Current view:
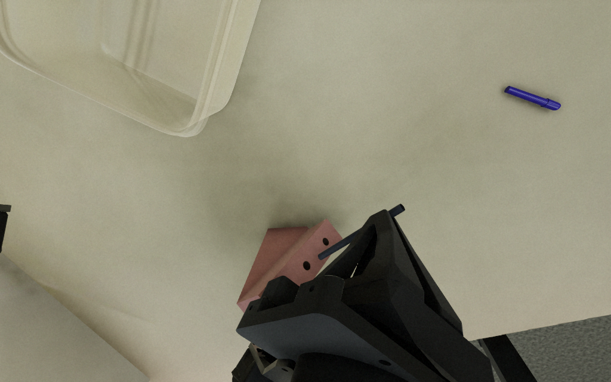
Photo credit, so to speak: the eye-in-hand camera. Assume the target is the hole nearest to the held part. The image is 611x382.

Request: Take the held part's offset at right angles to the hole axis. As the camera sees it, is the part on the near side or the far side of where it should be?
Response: the near side

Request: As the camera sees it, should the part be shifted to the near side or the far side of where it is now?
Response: the far side

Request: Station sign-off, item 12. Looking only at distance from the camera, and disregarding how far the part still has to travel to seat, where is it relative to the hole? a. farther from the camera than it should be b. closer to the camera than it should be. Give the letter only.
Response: b

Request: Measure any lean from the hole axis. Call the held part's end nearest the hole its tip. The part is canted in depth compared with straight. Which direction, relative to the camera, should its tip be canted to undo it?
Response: Away from the camera

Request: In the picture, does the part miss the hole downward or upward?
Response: It misses upward in the picture.

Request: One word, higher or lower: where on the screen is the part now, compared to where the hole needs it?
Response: higher

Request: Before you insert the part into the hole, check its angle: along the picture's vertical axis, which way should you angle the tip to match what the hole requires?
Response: Up

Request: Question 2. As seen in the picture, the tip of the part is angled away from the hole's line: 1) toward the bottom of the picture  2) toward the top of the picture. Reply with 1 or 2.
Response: 1
